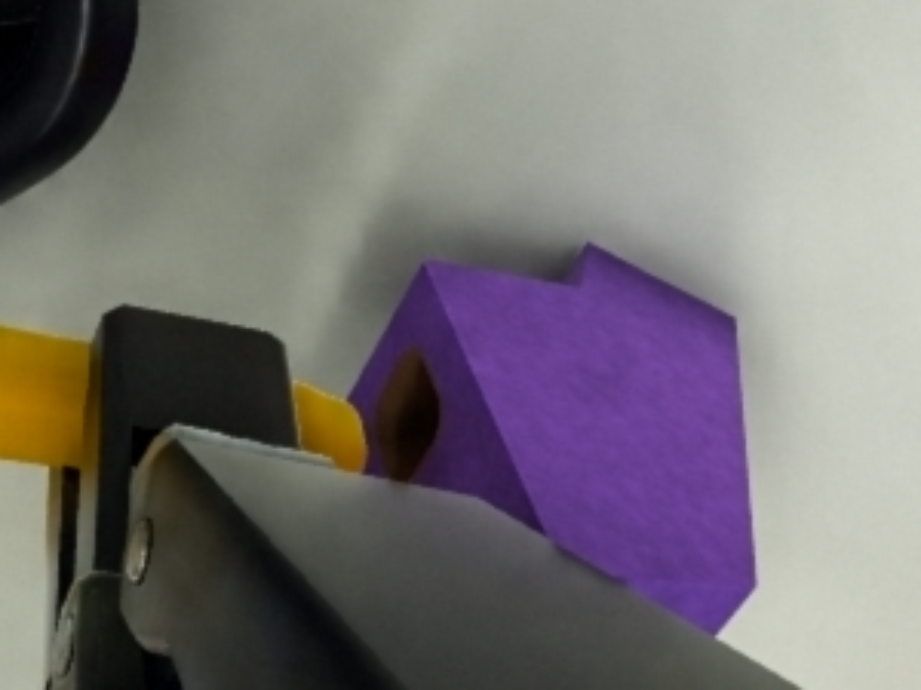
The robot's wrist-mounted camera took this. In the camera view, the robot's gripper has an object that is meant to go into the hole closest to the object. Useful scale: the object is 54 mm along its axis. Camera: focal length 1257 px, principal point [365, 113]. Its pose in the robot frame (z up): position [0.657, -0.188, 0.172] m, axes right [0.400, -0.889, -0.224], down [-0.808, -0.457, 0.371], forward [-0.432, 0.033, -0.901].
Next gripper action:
Swing the object's tail end 4° down in the image and 5° towards the camera, pivoting on its leading end. Move the object 5.7 mm up in the image and 6.9 mm away from the camera. Then push it straight in.
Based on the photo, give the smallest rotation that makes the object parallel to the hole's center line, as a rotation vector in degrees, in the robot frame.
[7, 0, 0]
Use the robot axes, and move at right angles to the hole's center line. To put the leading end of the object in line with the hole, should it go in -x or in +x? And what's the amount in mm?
-x, 0.8 mm
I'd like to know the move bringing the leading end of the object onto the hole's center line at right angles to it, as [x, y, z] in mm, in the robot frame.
[-0.8, 4.5, -7.7]
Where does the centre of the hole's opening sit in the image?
[406, 418]
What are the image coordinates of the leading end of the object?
[354, 459]
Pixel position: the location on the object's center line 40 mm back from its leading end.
[21, 394]
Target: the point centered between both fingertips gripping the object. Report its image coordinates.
[170, 385]
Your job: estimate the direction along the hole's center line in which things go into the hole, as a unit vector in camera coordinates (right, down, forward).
[0.88, 0.21, 0.42]
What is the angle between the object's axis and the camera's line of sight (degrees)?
68°
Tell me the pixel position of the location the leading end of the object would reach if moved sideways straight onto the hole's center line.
[334, 409]
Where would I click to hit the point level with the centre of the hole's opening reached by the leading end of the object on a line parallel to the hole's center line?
[428, 467]
